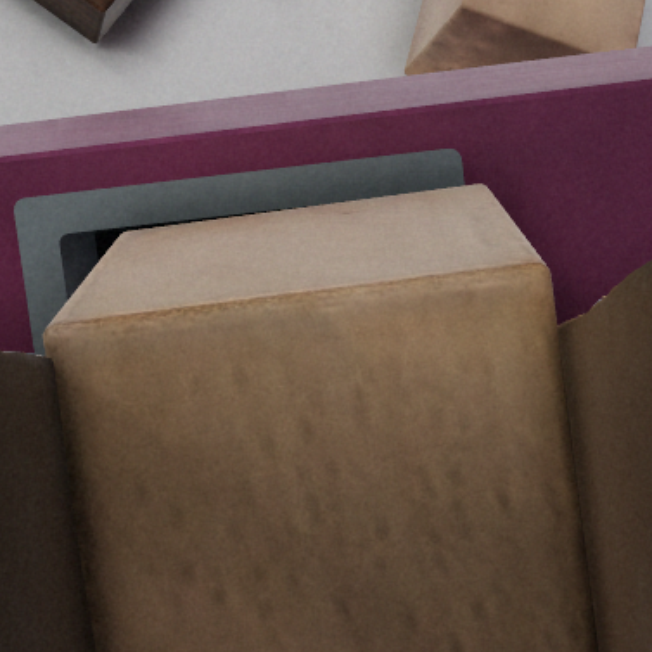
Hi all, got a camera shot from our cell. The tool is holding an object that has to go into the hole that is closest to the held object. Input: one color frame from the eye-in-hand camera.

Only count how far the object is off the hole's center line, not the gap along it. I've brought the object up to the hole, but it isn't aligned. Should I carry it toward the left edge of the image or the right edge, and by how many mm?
The left edge, 5.5 mm

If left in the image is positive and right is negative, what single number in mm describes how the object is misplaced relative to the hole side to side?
-5.5 mm

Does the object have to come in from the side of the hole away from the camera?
No

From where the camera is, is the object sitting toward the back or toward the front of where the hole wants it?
front
